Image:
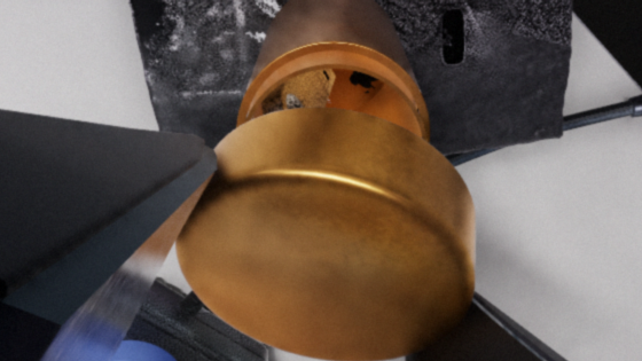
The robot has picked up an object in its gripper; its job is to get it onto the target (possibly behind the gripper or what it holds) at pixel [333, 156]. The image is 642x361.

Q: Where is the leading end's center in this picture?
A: (335, 218)

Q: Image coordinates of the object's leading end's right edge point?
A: (474, 234)

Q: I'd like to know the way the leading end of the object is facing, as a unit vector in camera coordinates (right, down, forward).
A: [0.16, -0.71, 0.69]

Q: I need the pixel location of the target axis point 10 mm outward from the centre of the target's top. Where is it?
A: (334, 184)

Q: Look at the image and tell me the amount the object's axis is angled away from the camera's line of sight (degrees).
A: 48°

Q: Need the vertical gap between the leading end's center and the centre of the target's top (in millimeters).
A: 27 mm

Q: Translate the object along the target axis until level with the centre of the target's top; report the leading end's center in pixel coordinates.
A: (334, 134)

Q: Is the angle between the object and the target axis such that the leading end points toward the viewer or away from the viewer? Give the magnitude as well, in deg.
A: toward, 17°

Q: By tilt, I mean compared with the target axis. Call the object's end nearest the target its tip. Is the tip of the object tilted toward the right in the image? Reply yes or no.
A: yes

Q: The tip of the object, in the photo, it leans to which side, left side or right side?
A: right

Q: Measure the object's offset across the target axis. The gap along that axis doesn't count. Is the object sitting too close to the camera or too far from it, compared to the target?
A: Too close

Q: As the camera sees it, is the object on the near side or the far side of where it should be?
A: the near side
